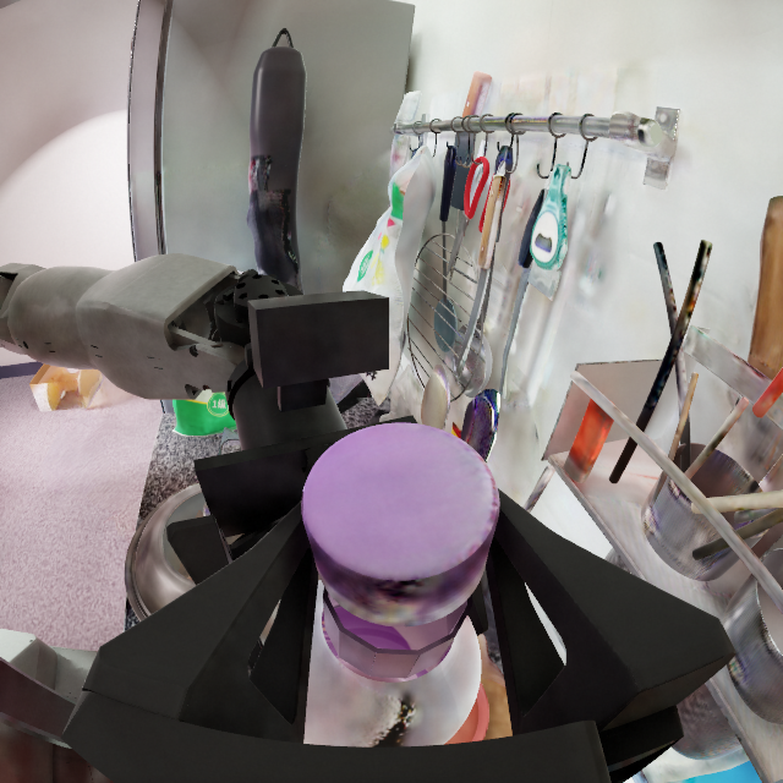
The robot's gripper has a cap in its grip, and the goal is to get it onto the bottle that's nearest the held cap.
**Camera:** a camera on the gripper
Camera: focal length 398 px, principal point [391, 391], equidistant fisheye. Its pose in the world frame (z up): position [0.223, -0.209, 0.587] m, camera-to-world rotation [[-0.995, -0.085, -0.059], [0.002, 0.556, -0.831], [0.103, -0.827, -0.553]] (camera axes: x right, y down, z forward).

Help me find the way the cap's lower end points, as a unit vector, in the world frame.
[-0.13, -0.10, -0.99]
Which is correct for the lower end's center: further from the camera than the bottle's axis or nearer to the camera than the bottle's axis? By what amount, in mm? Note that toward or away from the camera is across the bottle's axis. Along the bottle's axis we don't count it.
9.7 mm further
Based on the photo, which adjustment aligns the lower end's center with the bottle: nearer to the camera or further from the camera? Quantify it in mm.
9.7 mm nearer
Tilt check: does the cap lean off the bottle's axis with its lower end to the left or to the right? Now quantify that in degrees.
5.9° right
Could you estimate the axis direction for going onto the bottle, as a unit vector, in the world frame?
[0.00, 0.00, -1.00]
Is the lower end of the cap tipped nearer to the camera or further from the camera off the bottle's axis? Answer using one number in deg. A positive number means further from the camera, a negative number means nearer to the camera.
7.3
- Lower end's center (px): [400, 546]
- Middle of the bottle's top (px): [399, 586]
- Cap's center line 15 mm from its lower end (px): [400, 518]
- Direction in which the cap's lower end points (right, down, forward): [0.02, 0.77, 0.64]
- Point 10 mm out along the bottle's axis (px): [404, 569]
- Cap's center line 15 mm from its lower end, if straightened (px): [407, 514]
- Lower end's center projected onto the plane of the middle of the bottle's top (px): [398, 557]
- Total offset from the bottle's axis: 10.0 mm
